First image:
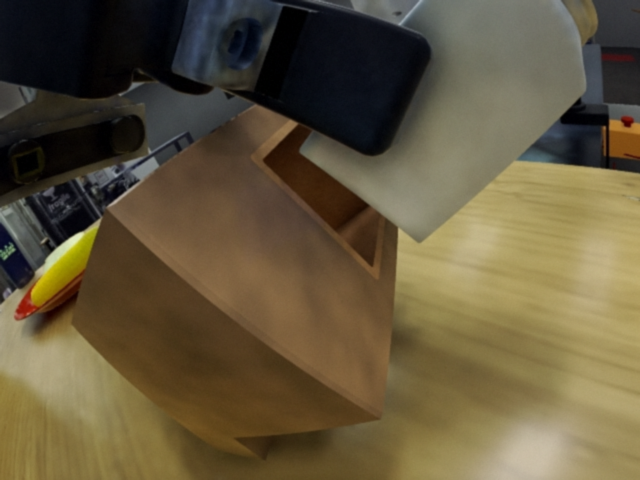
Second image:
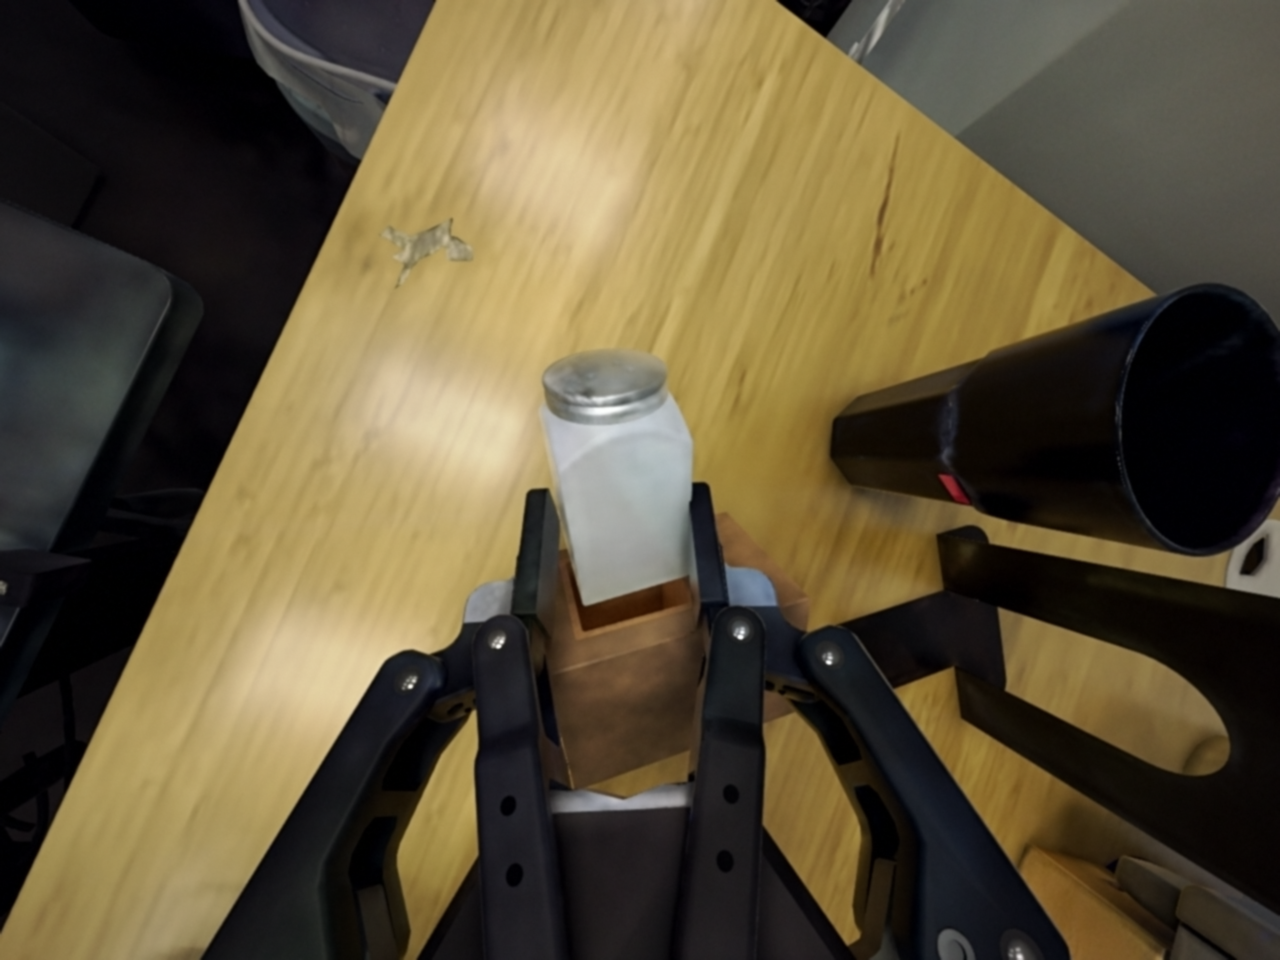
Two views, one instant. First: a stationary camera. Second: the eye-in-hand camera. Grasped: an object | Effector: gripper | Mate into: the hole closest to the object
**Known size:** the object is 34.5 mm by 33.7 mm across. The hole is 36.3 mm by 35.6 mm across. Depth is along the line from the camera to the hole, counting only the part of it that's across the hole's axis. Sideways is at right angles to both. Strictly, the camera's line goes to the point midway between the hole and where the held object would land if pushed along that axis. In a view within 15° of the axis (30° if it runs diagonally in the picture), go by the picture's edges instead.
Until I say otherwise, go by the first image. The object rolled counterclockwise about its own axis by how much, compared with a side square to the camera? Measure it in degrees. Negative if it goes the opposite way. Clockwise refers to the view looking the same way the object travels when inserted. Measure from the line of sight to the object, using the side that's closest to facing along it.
+13

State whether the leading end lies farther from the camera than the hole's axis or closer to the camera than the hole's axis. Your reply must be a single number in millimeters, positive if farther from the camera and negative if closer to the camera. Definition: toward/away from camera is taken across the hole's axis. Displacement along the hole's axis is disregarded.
+0.1

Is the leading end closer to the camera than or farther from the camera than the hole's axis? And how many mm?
0.1 mm farther

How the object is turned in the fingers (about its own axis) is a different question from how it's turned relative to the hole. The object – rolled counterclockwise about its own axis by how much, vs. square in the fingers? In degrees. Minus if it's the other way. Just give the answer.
+17

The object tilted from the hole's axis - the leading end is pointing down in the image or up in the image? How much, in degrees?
9° down
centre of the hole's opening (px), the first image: (335, 181)
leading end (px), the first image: (367, 169)
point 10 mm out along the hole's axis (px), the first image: (363, 159)
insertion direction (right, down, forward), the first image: [-0.68, 0.48, 0.55]
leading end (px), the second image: (622, 554)
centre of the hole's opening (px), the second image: (625, 580)
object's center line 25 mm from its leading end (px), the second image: (617, 496)
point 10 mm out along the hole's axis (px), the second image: (623, 556)
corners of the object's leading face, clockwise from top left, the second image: (563, 534), (653, 511), (689, 576), (583, 607)
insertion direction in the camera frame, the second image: [0.07, 0.89, 0.45]
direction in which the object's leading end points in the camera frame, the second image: [0.05, 0.81, 0.59]
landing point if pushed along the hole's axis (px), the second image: (625, 575)
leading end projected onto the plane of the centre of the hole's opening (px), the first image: (341, 189)

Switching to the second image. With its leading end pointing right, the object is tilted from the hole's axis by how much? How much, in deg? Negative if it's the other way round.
-1

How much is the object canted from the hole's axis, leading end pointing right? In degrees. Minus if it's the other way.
-1
